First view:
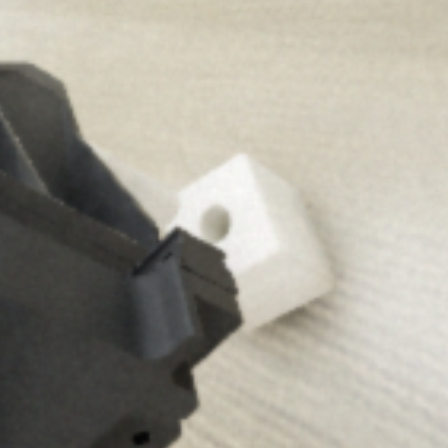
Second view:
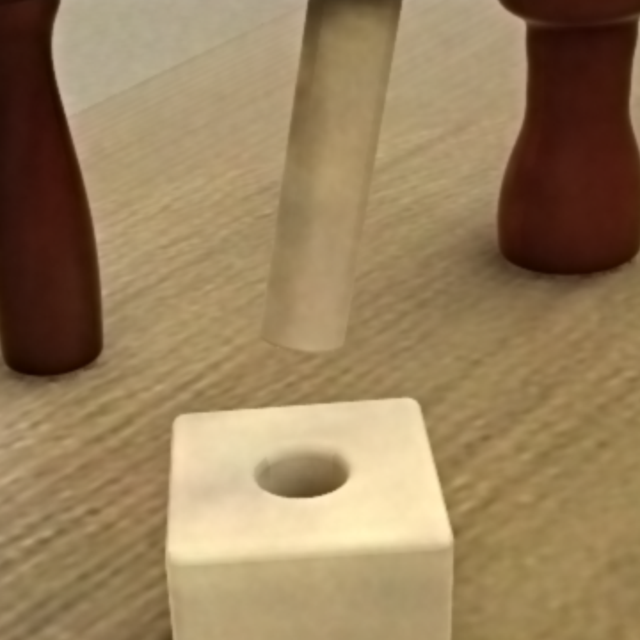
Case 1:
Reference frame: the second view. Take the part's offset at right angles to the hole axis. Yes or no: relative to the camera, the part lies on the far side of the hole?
Yes
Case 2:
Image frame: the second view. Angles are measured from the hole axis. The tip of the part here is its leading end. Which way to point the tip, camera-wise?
Away from the camera.
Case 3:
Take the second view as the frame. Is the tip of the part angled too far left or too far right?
Too far left
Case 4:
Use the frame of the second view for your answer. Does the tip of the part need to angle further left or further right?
Further right
